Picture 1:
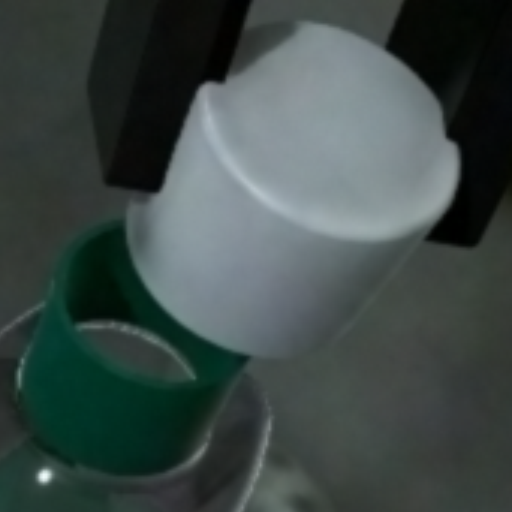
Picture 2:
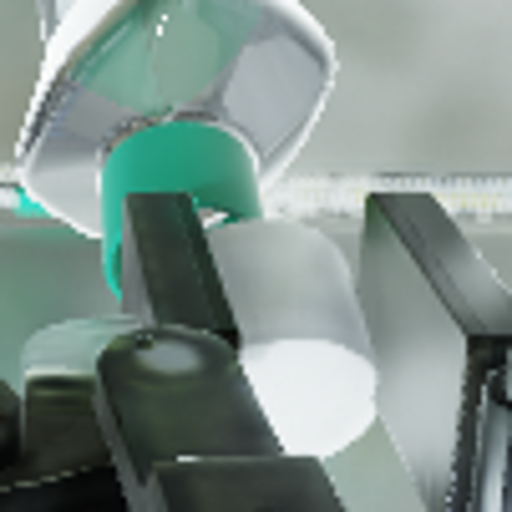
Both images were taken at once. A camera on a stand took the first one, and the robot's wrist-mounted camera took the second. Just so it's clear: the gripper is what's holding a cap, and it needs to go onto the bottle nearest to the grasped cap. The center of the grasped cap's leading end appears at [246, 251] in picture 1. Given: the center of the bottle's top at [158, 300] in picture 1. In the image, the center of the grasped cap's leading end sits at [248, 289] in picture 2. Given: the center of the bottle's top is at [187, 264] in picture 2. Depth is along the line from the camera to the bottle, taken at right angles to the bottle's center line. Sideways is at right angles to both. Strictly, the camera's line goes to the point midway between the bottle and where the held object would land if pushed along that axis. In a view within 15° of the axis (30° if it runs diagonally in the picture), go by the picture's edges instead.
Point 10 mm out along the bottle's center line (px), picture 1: [189, 232]
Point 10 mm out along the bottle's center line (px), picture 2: [193, 323]
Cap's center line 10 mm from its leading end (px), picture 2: [264, 353]
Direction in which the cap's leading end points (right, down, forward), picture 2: [-0.06, -0.68, 0.73]
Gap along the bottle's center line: 6.3 mm
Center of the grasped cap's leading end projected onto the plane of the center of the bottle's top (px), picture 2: [242, 253]
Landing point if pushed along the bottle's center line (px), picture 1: [225, 293]
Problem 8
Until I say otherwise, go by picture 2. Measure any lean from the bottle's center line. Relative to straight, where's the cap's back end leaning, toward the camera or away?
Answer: It's leaning away from the camera.
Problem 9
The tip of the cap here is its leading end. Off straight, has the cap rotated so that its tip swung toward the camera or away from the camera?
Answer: Toward the camera
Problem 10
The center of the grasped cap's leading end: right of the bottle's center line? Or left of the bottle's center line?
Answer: Right
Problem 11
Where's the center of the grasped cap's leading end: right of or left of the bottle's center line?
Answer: Right
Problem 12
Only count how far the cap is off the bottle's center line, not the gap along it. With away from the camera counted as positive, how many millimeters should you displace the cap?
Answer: 0.8 mm
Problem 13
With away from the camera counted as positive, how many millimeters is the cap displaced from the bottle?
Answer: -0.8 mm
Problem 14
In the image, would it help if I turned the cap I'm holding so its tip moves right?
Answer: Yes
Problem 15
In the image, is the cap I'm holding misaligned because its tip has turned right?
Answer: No
